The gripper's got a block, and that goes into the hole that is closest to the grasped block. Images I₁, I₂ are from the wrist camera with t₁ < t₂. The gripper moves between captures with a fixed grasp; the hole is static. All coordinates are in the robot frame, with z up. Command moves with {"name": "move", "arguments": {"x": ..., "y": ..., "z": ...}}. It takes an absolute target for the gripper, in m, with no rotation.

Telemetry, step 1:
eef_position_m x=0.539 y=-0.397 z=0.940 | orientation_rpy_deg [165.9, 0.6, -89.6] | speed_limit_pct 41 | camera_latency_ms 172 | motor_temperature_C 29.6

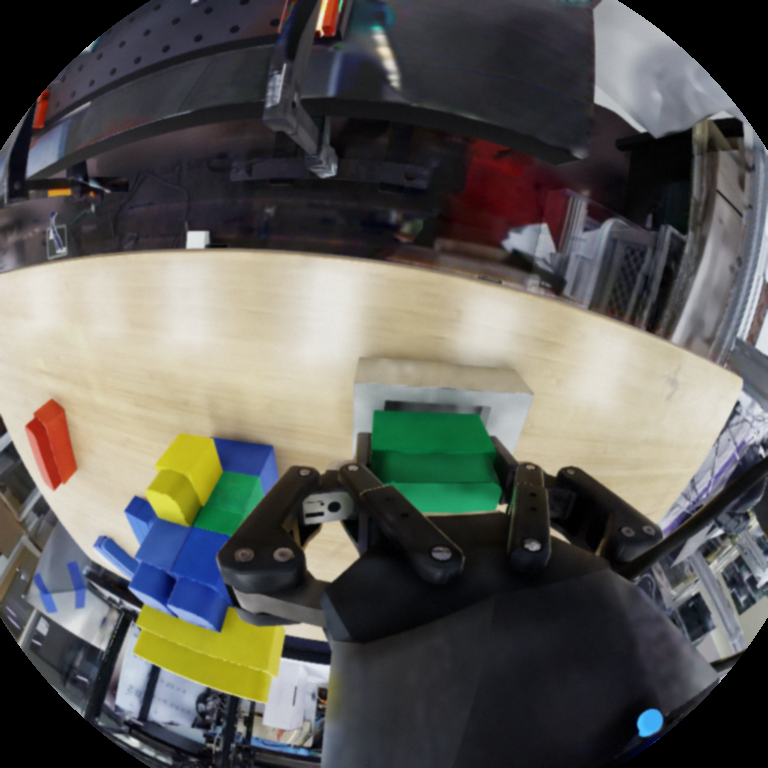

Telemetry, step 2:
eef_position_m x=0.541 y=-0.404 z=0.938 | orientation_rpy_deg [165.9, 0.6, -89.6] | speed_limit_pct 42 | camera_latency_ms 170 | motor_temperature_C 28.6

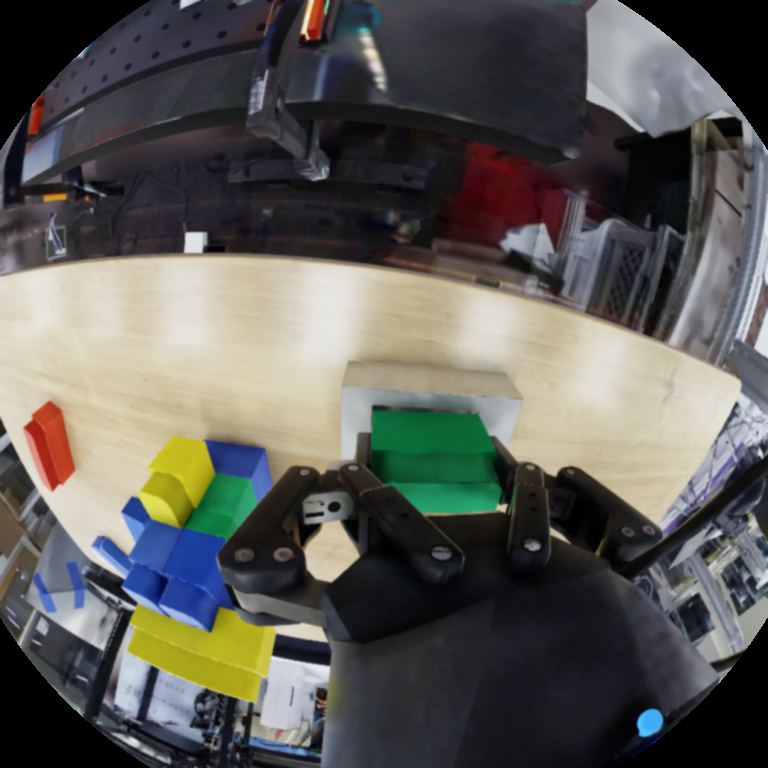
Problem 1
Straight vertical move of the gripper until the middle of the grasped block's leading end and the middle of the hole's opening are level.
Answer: {"name": "move", "arguments": {"x": 0.541, "y": -0.404, "z": 0.932}}

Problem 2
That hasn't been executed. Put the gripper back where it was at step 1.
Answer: {"name": "move", "arguments": {"x": 0.539, "y": -0.397, "z": 0.940}}

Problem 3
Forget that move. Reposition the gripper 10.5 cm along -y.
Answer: {"name": "move", "arguments": {"x": 0.541, "y": -0.509, "z": 0.938}}
